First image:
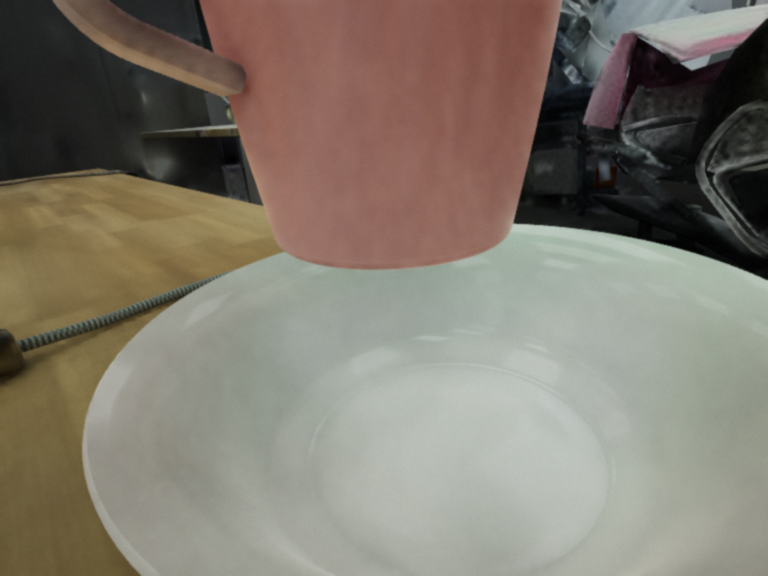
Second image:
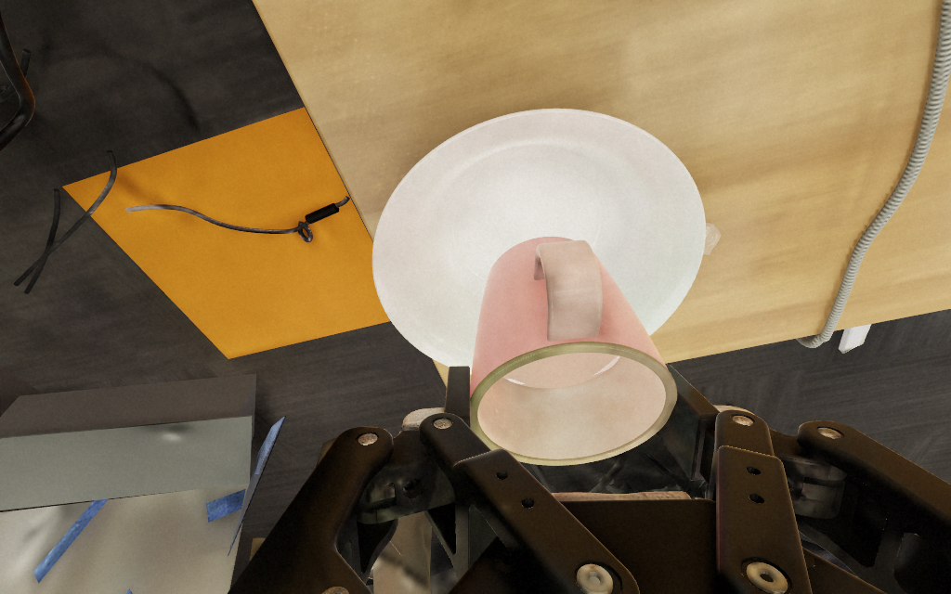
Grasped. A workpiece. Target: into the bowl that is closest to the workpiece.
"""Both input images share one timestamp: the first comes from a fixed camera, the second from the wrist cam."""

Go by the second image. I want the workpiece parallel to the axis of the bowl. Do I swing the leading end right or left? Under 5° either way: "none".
none
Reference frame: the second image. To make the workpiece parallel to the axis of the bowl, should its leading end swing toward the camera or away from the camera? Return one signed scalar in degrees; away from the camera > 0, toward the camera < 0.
1
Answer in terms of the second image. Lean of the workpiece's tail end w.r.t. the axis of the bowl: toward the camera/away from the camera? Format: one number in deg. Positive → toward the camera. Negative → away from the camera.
-1
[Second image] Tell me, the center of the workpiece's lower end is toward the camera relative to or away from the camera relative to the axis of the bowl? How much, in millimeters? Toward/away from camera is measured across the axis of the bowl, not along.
14.3 mm toward
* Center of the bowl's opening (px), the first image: [447, 305]
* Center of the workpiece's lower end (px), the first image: [392, 232]
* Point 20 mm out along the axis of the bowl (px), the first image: [445, 228]
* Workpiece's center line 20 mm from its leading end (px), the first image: [388, 136]
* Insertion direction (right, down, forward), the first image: [0.08, 0.92, 0.38]
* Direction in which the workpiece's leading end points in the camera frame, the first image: [0.05, 0.92, 0.39]
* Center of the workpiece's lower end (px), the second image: [543, 282]
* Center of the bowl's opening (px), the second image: [536, 277]
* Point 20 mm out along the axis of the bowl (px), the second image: [542, 304]
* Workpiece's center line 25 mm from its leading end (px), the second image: [552, 323]
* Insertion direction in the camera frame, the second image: [-0.03, -0.65, 0.76]
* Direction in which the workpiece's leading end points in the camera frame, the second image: [-0.02, -0.66, 0.75]
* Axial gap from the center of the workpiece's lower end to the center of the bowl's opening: 22.1 mm
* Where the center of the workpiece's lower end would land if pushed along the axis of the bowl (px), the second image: [536, 253]
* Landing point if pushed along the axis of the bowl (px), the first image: [400, 322]
